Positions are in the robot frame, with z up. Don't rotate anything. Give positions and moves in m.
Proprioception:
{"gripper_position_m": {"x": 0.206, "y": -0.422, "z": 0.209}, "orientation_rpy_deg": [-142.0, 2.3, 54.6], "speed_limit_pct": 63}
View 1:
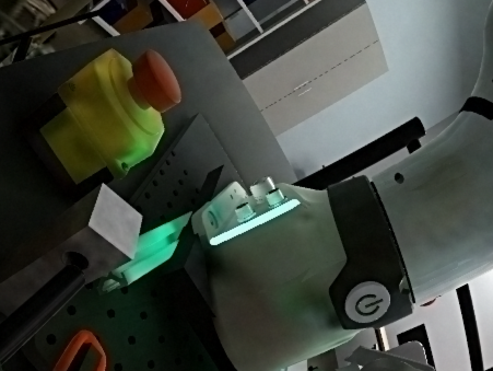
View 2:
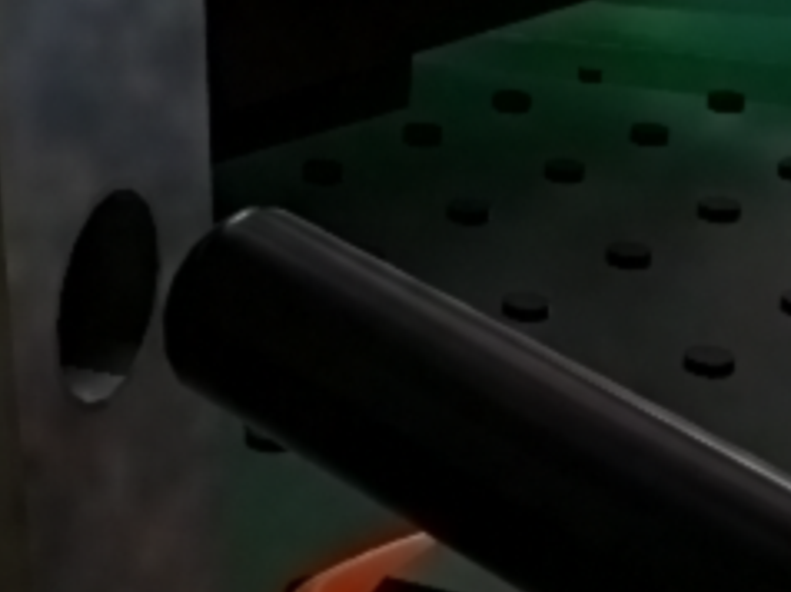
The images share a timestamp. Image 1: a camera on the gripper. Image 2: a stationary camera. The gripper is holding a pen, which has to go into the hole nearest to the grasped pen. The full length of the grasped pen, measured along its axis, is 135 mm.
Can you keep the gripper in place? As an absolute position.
{"x": 0.206, "y": -0.422, "z": 0.209}
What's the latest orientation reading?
[-142.0, 2.3, 54.6]
